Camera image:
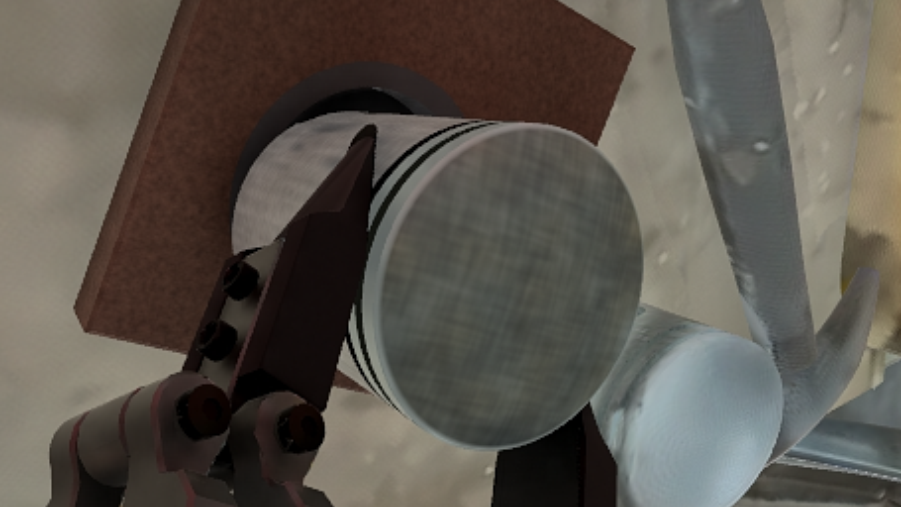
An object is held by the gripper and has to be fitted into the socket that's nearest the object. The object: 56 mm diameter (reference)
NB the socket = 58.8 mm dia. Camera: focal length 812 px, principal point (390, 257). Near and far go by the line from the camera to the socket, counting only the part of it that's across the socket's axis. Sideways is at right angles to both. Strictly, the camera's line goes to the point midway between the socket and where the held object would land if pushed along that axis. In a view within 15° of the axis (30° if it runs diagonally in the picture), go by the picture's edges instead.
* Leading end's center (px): (345, 229)
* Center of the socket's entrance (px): (366, 206)
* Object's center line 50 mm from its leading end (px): (460, 270)
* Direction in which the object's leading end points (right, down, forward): [-0.48, -0.18, 0.86]
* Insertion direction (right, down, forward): [-0.47, -0.24, 0.85]
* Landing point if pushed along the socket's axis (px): (332, 223)

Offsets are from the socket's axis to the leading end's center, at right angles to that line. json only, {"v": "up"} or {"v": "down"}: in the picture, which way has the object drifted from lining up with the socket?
{"v": "down"}

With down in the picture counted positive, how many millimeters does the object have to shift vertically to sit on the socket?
-7.4 mm

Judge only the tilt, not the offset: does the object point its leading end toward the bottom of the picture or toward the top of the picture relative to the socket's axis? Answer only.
Down

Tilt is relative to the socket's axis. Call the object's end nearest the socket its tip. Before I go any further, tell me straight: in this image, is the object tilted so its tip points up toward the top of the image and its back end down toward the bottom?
No

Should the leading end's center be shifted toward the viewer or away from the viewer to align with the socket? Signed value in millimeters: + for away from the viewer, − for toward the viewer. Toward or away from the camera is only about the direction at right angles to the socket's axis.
6.7
